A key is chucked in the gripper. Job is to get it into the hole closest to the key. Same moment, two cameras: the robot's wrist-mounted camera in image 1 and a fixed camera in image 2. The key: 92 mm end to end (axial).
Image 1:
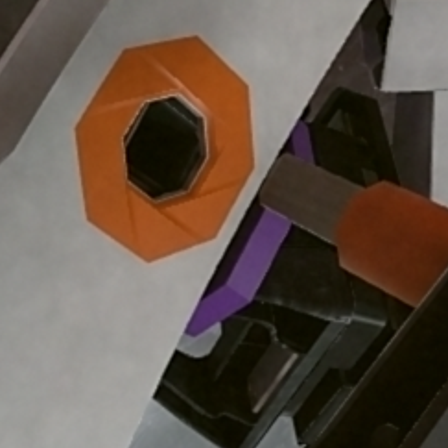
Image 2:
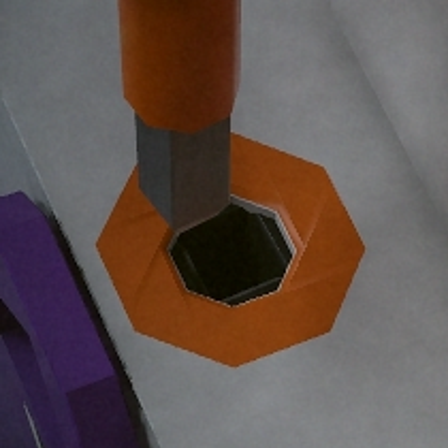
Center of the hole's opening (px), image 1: [170, 148]
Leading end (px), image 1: [280, 183]
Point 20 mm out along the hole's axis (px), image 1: [250, 164]
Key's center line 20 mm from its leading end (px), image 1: [364, 224]
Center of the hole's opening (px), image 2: [232, 246]
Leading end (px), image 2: [184, 209]
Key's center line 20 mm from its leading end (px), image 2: [182, 103]
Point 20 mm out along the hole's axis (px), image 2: [241, 172]
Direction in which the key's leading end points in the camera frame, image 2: [-0.18, 0.60, 0.78]
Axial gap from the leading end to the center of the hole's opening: 18.2 mm
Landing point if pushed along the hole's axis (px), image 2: [180, 276]
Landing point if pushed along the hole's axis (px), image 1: [207, 167]
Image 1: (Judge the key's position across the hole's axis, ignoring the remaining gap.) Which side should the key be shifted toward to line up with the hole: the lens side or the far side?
the lens side
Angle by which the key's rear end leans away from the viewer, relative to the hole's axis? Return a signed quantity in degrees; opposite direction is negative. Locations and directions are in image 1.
-5
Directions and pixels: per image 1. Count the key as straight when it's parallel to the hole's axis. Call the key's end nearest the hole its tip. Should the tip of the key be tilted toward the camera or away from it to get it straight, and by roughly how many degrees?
Toward the camera, 5°
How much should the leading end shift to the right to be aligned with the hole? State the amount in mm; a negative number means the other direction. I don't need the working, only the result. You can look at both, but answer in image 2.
6.3
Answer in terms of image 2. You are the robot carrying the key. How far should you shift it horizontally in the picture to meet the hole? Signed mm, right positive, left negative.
+6.3 mm
